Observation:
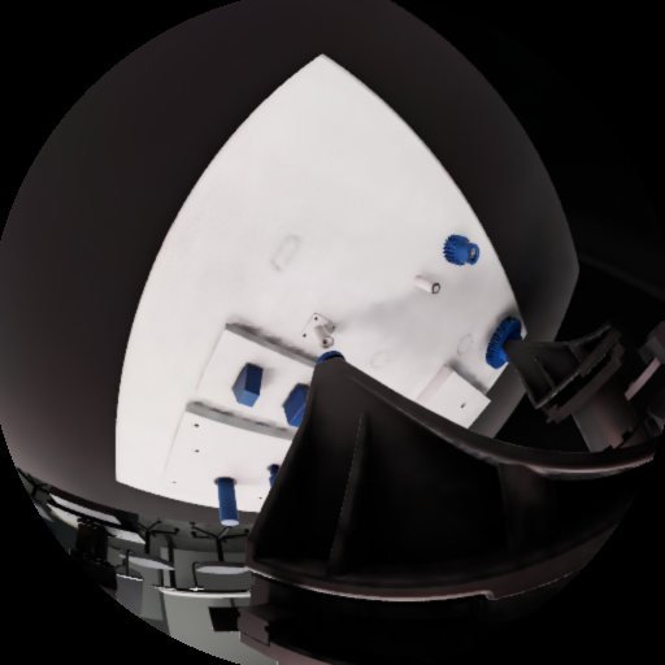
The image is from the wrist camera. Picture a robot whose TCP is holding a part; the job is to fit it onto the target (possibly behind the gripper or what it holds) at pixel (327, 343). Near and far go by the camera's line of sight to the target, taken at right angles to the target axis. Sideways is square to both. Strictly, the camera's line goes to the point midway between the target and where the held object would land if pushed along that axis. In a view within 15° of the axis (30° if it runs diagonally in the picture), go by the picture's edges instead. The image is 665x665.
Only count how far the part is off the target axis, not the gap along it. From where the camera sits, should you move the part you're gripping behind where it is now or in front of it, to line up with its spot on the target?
Behind
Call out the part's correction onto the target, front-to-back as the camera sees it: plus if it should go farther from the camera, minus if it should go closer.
+4.9 mm
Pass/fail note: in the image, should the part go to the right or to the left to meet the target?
To the right
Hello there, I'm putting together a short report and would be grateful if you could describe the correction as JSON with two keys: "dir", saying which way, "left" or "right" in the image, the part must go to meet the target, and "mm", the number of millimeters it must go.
{"dir": "right", "mm": 4.3}
